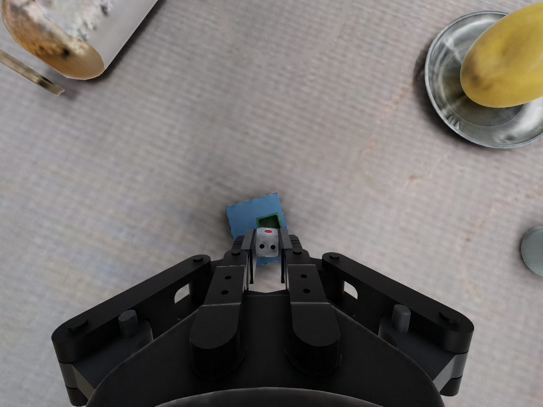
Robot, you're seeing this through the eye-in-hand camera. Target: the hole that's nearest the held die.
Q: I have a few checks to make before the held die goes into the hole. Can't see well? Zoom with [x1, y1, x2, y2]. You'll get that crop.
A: [200, 180, 300, 280]
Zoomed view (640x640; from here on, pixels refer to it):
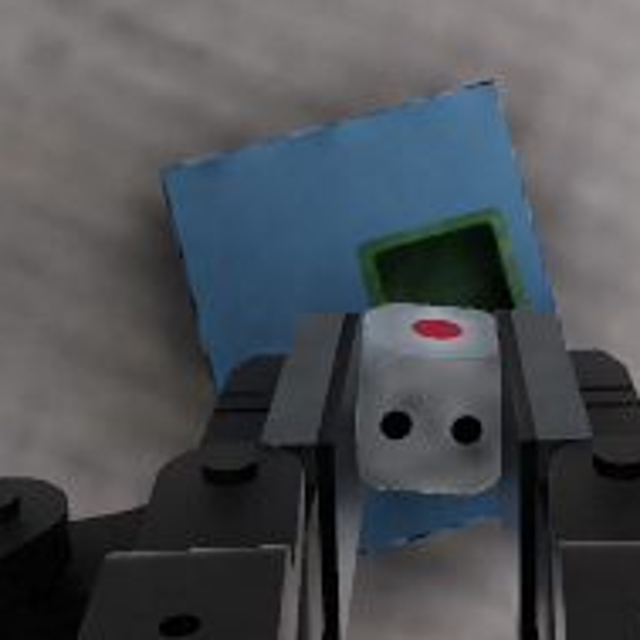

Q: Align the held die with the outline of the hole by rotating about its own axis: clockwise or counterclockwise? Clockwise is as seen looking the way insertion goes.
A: counterclockwise

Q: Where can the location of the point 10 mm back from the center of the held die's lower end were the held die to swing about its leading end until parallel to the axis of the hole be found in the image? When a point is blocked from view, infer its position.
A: [429, 374]

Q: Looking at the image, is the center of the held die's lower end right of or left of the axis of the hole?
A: left

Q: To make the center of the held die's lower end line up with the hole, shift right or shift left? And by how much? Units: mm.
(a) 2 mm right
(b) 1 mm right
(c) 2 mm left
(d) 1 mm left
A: a

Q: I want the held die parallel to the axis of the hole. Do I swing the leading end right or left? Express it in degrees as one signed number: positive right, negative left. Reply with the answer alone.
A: 1

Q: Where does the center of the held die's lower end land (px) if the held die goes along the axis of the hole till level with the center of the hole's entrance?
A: [430, 356]

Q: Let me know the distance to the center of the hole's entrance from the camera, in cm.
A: 18.4 cm

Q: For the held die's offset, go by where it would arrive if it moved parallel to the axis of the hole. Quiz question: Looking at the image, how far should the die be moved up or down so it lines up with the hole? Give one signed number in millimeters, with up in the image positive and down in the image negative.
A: +8 mm

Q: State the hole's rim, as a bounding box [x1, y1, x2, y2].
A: [369, 219, 525, 377]

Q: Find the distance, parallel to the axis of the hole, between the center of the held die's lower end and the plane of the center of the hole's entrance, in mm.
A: Can't tell exactly from nearly end-on: probably 18 to 37 mm. A look from the side would help.

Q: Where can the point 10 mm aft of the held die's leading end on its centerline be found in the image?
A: [430, 405]

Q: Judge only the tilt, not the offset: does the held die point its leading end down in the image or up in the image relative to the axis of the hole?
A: up

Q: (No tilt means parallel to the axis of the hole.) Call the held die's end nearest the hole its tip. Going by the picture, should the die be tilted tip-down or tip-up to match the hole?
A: tip-down

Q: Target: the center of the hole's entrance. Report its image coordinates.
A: [447, 298]

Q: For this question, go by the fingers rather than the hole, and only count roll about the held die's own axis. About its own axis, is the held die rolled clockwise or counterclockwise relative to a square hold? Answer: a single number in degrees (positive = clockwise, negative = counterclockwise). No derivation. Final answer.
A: 6

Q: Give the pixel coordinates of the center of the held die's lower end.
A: [429, 368]

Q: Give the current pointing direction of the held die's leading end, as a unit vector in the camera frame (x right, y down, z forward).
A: [-0.03, -0.26, 0.96]

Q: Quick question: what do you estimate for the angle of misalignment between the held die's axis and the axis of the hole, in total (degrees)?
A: 20
